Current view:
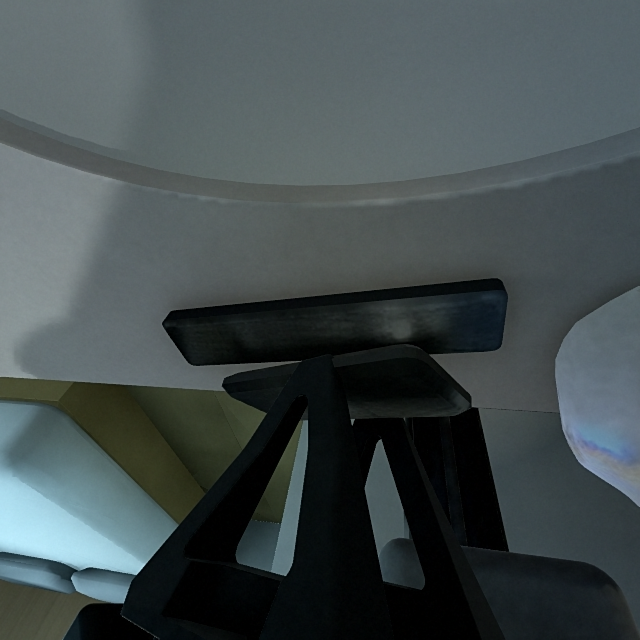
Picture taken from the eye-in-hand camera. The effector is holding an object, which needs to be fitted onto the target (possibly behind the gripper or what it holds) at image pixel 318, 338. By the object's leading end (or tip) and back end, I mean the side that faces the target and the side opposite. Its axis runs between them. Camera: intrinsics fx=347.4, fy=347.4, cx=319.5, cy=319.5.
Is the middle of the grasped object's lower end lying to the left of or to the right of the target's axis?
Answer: Right
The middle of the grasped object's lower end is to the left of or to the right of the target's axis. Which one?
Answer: Right
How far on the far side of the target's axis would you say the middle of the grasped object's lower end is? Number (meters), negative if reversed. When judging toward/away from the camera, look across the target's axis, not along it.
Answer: 0.0048
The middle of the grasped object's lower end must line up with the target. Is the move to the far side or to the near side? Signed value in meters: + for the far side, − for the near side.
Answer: -0.0048
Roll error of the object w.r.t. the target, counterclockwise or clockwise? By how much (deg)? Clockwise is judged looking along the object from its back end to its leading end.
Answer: Counterclockwise, 23 degrees
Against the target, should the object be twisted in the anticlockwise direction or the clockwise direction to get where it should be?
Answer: clockwise
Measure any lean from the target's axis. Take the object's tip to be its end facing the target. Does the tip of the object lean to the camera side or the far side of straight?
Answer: It leans to the camera side, by 18°.
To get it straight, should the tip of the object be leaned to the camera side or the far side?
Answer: Lean it 18° to the far side.
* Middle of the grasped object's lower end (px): [333, 380]
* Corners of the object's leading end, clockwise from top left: [226, 372], [416, 338], [470, 390], [288, 404]
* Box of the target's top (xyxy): [158, 294, 508, 368]
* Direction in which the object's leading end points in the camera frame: [0.19, -0.85, 0.50]
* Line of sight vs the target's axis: 46 degrees
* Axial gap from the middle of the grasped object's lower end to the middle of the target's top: 0.0163 m
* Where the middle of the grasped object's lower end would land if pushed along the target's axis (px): [338, 350]
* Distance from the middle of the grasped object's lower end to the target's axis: 0.0102 m
